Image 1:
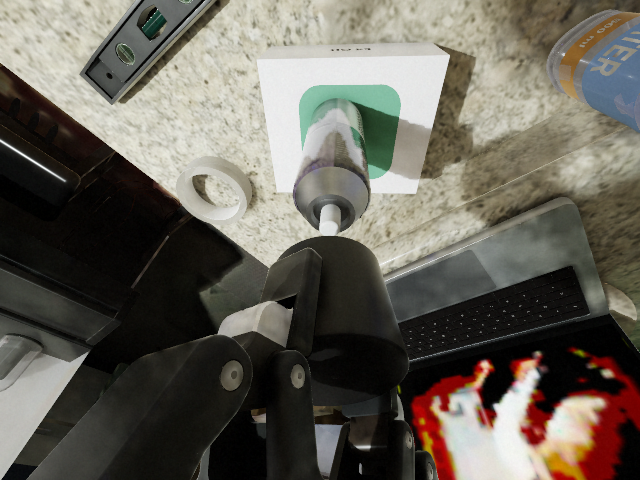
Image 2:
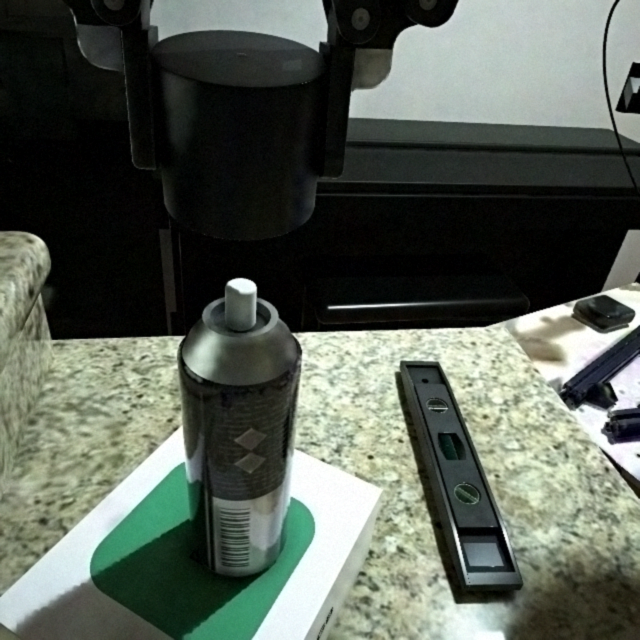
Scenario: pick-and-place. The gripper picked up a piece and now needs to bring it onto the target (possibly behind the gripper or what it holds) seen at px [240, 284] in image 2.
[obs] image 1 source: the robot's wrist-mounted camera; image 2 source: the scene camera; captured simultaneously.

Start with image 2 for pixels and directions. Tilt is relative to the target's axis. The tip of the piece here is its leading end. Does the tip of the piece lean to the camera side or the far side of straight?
It leans to the far side, by 8°.

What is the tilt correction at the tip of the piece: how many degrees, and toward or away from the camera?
8° toward the camera

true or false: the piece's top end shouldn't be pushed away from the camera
false
